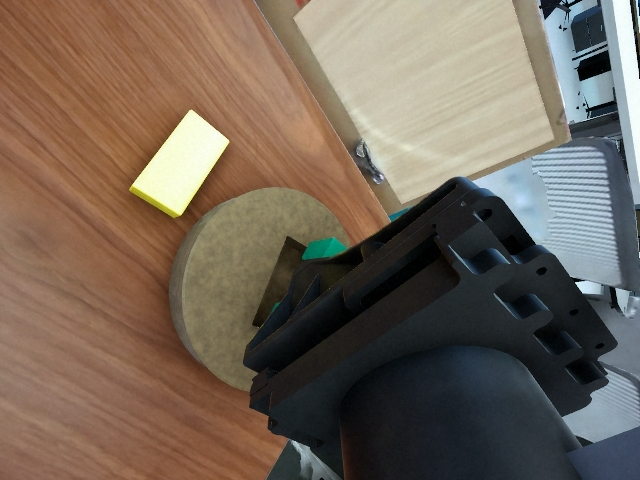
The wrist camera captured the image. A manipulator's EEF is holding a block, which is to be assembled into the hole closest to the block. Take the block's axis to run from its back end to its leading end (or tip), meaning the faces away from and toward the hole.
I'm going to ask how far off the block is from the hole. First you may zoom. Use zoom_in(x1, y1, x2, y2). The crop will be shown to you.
zoom_in(210, 240, 380, 410)
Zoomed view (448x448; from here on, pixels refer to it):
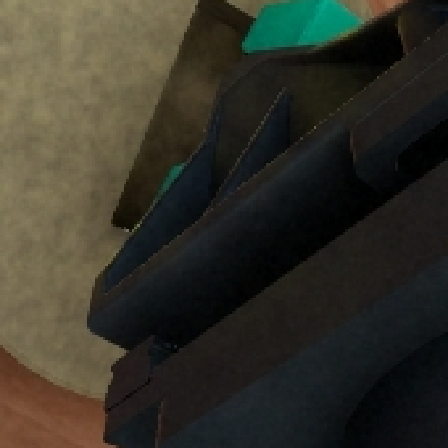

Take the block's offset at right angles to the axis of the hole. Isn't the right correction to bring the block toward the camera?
Yes

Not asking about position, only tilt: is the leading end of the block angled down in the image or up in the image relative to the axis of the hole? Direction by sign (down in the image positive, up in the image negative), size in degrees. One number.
+1

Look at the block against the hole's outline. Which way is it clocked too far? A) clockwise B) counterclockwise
A

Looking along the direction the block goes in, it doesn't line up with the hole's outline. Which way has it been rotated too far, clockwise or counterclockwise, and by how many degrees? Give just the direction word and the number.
clockwise 9

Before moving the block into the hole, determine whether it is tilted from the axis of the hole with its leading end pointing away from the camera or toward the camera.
away

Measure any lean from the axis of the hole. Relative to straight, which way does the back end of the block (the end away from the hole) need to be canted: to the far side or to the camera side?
Far side

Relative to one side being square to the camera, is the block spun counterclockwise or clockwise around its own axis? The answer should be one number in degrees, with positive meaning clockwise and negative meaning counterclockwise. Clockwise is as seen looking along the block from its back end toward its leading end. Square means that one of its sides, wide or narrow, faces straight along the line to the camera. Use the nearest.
+25

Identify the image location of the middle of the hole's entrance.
(207, 123)

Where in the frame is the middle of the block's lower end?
(251, 134)

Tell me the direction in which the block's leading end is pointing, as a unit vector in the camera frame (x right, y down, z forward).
[-0.52, 0.10, 0.85]

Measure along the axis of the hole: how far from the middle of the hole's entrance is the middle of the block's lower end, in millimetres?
11 mm

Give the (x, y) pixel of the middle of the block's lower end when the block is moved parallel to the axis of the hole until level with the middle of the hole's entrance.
(226, 130)
